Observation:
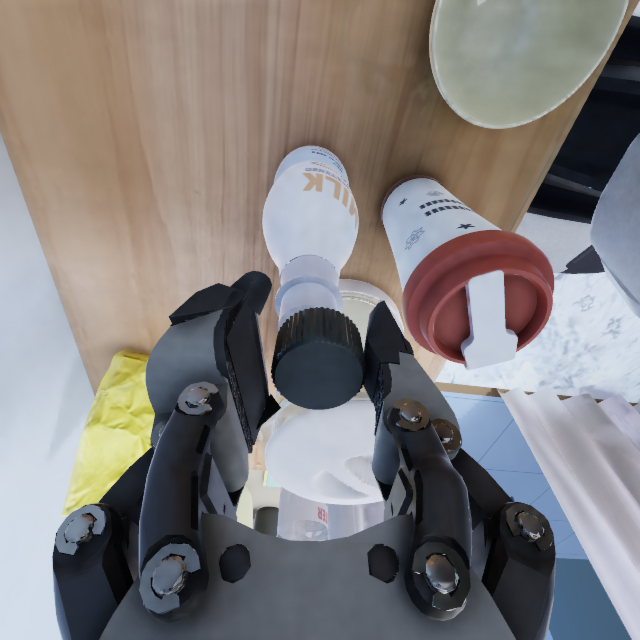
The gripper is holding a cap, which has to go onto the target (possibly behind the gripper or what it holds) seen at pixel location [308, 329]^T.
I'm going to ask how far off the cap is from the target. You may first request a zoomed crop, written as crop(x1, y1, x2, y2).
crop(230, 230, 420, 420)
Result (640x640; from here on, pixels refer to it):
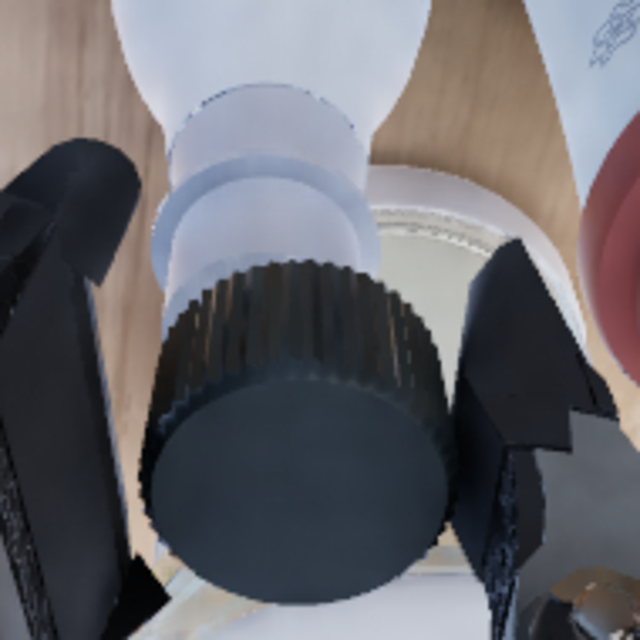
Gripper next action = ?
Swing the cap's back end 6 degrees away from the camera, pivoting on its leading end. Shift the cap 4.2 mm left and 8.0 mm away from the camera. Then guide it straight on.
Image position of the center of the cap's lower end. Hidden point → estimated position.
(299, 381)
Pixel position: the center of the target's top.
(264, 336)
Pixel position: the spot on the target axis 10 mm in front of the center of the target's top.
(262, 389)
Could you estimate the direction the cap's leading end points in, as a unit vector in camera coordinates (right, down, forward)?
[0.00, -0.53, 0.85]
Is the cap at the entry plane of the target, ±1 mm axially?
No
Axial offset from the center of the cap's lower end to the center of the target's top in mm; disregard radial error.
17.8 mm
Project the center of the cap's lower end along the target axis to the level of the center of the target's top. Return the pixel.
(297, 286)
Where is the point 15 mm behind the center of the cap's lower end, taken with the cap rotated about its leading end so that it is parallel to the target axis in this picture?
(300, 480)
